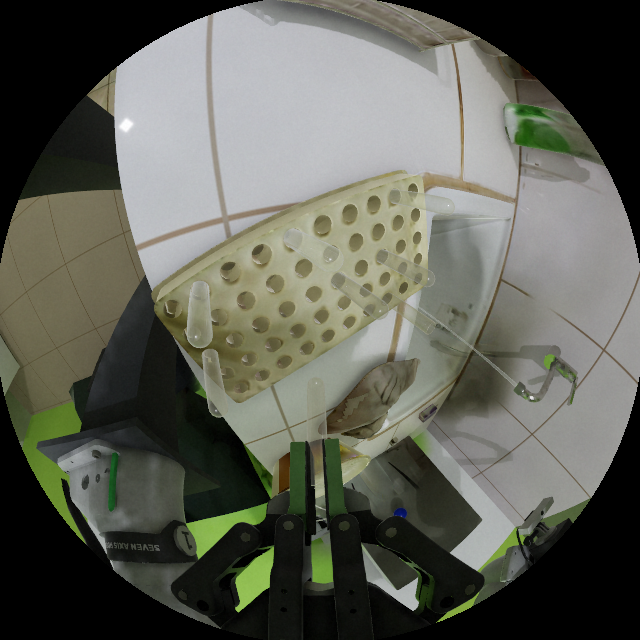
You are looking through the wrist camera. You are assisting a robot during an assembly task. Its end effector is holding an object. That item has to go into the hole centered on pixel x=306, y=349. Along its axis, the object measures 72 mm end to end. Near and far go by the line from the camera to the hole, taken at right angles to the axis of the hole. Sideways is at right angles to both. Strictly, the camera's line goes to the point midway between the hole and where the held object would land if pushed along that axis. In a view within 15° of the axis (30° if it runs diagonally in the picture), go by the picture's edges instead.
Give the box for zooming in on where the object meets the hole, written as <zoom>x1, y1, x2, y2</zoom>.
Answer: <zoom>260, 340, 390, 470</zoom>
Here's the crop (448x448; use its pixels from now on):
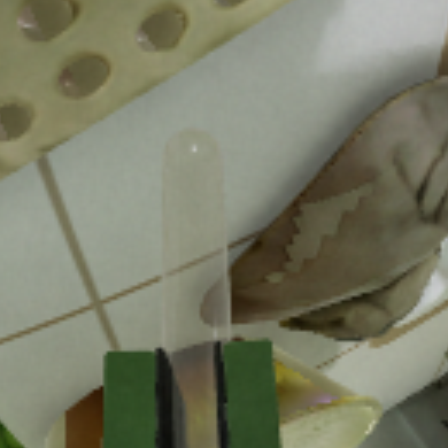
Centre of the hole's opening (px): (159, 31)
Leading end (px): (192, 133)
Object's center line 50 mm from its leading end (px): (197, 375)
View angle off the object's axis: 52°
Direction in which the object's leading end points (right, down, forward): [-0.03, -0.60, 0.80]
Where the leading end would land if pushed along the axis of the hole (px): (123, 26)
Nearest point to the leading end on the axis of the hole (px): (231, 135)

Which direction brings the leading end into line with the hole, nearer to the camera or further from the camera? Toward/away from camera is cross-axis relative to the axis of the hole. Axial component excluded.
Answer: Further

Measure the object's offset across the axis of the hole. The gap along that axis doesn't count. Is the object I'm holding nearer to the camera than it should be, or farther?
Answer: It's nearer than it should be.
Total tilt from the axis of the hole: 25°
